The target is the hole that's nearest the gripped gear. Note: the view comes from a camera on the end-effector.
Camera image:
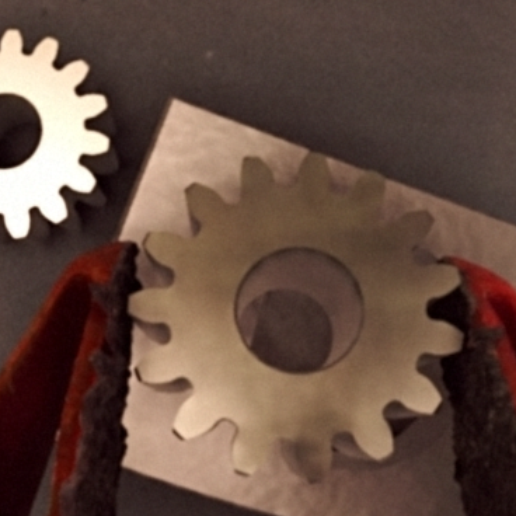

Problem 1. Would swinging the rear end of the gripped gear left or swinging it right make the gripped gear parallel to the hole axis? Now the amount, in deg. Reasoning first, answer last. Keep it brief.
Leading end at (283, 336)
20 mm back along its center line: (295, 316)
If it were straight, that would be at (310, 347)
The difference has a component of 13.5 px left
At about 7.69 px/mm, that's 13.5 / 7.69 = 1.8 mm
Its rear end leans asin(1.8 / 20) = 5° that way, so its leading end points right
Answer: 5° right

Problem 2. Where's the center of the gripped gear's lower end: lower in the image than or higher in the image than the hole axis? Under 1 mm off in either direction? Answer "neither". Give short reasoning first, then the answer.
Leading end at (283, 336), hole at (370, 354)
Gap along the axis ≈ 13.8 mm
Pushed straight in, it lands at (270, 331)
Its miss has a component of 26.4 px toward the top of the picture
Scale that way ≈ 5.58 px/mm
Offset = 26.4 / 5.58 = 4.7 mm
Answer: higher

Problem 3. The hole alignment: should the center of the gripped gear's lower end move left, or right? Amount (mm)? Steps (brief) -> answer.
Leading end at (283, 336), hole at (370, 354)
Gap along the axis ≈ 13.8 mm
Pushed straight in, it lands at (270, 331)
Its miss has a component of 99.7 px left
Scale that way ≈ 5.56 px/mm
Offset = 99.7 / 5.56 = 17.9 mm
Answer: 17.9 mm right

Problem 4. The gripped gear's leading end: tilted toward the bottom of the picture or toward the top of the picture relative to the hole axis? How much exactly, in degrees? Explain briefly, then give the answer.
Leading end at (283, 336)
20 mm back along its center line: (295, 316)
If it were straight, that would be at (310, 347)
The difference has a component of 30.5 px toward the top of the picture
At about 7.7 px/mm, that's 30.5 / 7.7 = 4.0 mm
Its rear end leans asin(4.0 / 20) = 12° that way, so its leading end points toward the bottom of the picture
Answer: 12° down

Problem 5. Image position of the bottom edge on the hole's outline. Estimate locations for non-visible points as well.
(369, 470)

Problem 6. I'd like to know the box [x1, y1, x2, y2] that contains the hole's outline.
[251, 235, 479, 469]

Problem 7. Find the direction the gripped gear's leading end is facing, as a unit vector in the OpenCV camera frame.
[-0.01, 0.44, 0.90]

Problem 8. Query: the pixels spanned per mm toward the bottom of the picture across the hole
5.5
